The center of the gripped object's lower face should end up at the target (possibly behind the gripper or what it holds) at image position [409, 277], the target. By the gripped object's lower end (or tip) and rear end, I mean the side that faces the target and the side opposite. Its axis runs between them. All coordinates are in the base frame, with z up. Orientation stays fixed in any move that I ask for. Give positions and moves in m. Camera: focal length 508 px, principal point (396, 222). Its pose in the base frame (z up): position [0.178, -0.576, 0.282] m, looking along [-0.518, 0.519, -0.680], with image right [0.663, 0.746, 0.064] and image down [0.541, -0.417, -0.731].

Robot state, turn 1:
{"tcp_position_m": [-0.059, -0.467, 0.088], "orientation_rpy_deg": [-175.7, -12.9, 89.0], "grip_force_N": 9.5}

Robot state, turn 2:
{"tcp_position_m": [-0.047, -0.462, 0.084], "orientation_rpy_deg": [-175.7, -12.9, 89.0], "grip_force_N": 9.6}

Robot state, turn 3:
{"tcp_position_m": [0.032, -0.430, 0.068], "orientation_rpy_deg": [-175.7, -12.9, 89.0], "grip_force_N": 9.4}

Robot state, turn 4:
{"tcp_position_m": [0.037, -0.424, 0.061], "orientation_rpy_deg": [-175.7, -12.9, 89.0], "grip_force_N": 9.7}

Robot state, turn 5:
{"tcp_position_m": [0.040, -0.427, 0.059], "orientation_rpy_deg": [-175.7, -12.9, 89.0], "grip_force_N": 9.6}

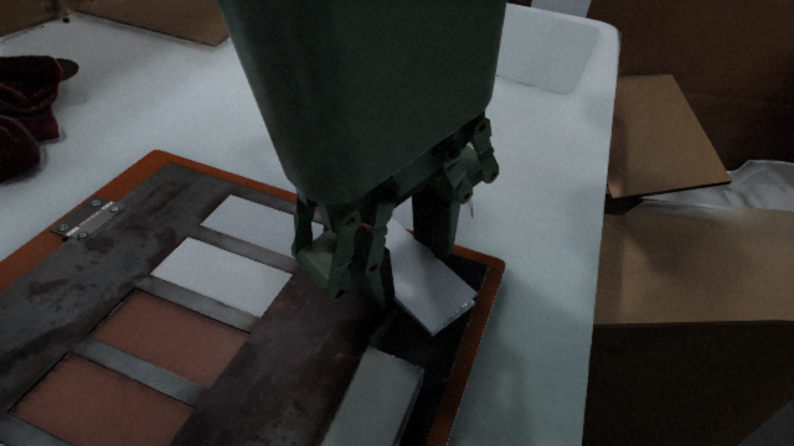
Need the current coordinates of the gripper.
[0.040, -0.427, 0.059]
